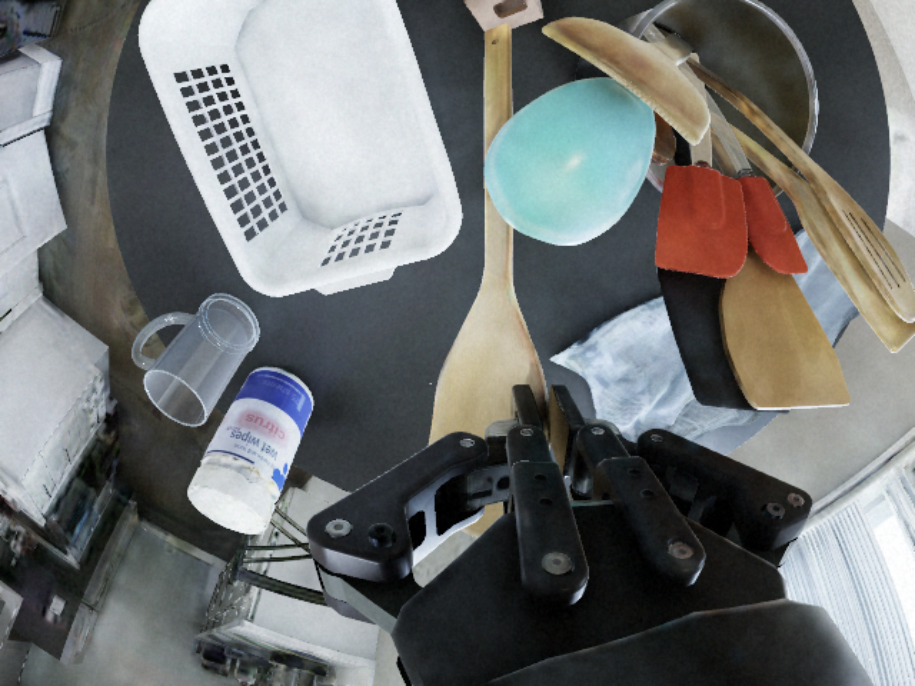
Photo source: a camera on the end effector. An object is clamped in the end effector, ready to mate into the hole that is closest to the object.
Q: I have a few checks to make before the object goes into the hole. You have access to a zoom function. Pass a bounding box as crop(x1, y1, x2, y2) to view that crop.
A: crop(450, 0, 600, 150)
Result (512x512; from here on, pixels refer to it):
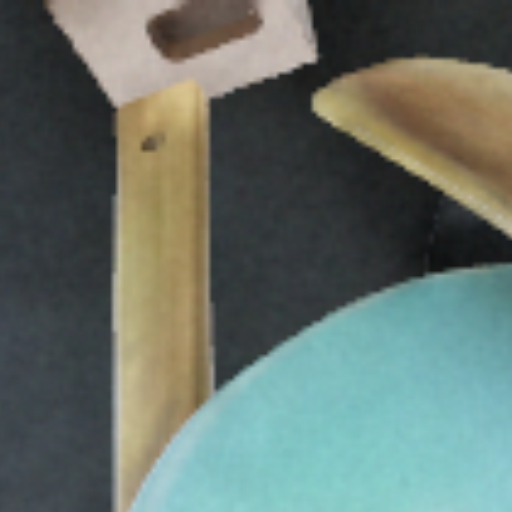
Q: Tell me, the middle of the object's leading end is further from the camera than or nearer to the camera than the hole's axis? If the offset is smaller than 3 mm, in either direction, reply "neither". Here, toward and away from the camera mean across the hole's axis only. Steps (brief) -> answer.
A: Leading end at (161, 99), hole at (204, 24)
Gap along the axis ≈ 15.8 mm
Pushed straight in, it lands at (161, 69)
Its miss has a component of 44.6 px further from the camera
Scale that way ≈ 3.91 px/mm
Offset = 44.6 / 3.91 = 11.4 mm
Final answer: Further
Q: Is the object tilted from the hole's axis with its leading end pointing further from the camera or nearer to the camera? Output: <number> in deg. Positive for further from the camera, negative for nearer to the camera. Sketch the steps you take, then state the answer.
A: Leading end at (161, 99)
50 mm back along its center line: (161, 246)
If it were straight, that would be at (161, 217)
The difference has a component of 30.5 px further from the camera
At about 4.34 px/mm, that's 30.5 / 4.34 = 7.0 mm
Its back end leans asin(7.0 / 50) = 8° that way, so its leading end points nearer to the camera
Final answer: -8
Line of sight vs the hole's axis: 24°
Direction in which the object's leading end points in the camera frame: [0.06, -0.98, 0.20]
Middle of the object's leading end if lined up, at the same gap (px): (206, 53)
